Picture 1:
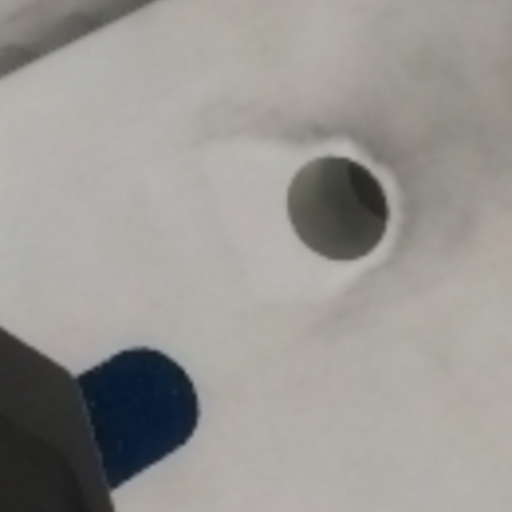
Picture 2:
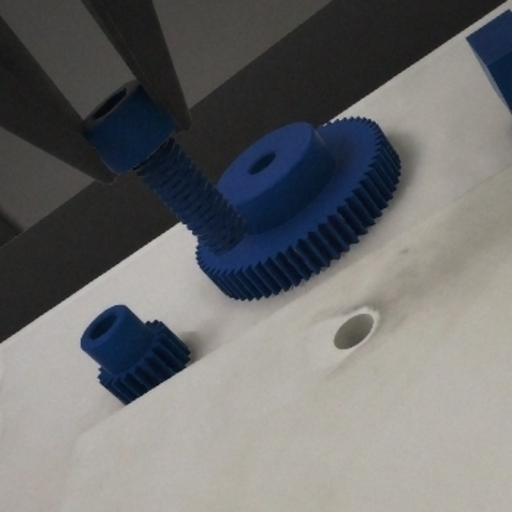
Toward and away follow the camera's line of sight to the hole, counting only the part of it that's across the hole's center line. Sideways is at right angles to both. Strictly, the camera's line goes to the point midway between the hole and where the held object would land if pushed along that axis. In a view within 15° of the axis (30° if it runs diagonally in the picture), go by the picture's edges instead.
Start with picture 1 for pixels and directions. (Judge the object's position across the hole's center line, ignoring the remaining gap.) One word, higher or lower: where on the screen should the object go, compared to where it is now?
higher
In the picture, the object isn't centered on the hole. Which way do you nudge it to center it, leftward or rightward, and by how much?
Rightward, 1.2 mm
